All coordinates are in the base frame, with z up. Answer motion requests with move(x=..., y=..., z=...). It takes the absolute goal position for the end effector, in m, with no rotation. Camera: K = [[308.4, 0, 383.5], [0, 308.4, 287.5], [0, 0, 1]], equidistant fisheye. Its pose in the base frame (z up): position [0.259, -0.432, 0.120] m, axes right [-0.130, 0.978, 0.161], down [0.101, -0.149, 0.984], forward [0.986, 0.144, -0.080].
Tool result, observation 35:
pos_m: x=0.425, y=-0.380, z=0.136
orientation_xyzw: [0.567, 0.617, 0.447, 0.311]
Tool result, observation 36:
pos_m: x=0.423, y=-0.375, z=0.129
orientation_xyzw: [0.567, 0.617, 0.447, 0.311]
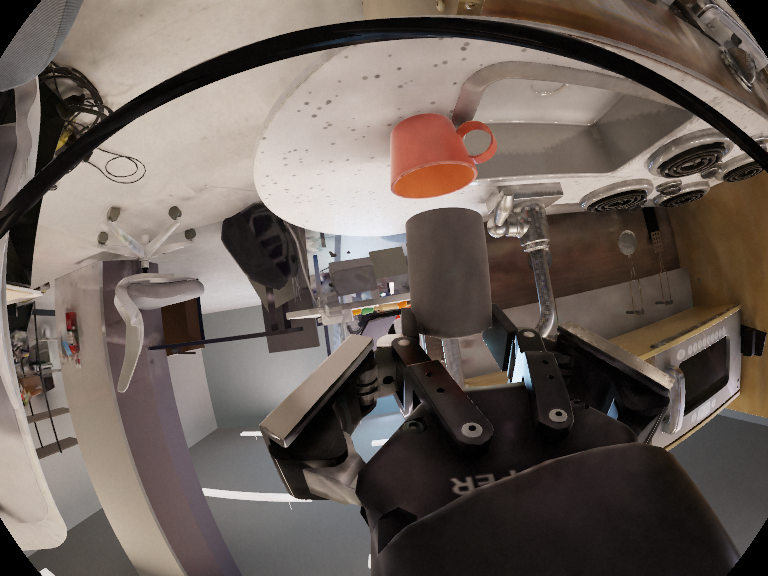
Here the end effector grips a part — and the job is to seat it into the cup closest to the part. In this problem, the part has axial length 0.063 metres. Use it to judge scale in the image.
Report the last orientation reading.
[0.567, 0.617, 0.447, 0.311]

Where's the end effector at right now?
x=0.423, y=-0.375, z=0.129
